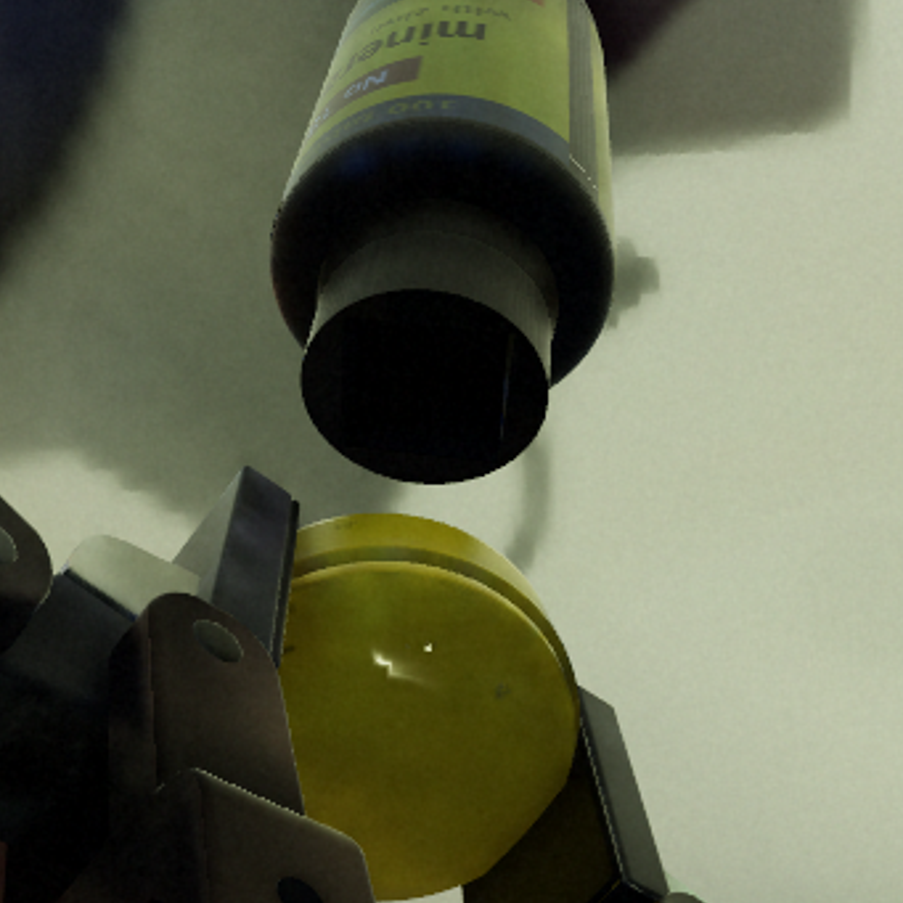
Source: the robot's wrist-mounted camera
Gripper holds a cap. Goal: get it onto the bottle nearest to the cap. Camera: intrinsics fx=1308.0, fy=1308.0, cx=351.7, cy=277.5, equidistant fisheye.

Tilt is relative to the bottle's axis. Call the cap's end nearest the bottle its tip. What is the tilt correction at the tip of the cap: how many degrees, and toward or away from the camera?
25° toward the camera
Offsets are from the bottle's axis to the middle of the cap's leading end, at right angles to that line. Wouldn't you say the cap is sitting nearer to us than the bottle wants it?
No
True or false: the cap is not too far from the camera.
False
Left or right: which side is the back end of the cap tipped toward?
Right
